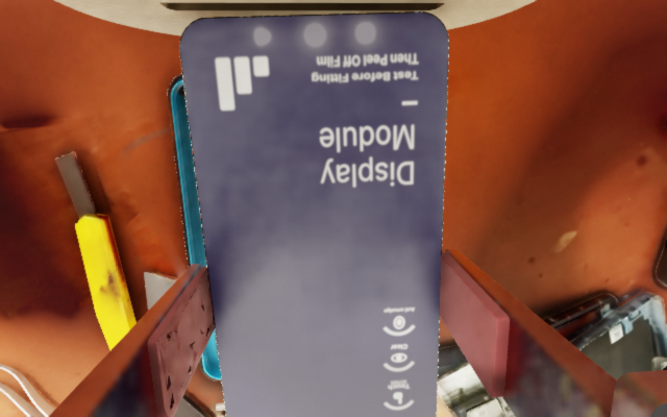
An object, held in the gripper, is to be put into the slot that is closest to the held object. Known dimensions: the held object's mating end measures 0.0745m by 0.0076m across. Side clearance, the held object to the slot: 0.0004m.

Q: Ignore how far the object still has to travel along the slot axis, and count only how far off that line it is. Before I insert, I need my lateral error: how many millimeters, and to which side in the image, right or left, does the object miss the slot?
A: 2 mm, right

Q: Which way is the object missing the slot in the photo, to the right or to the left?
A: It's missing it to the right.
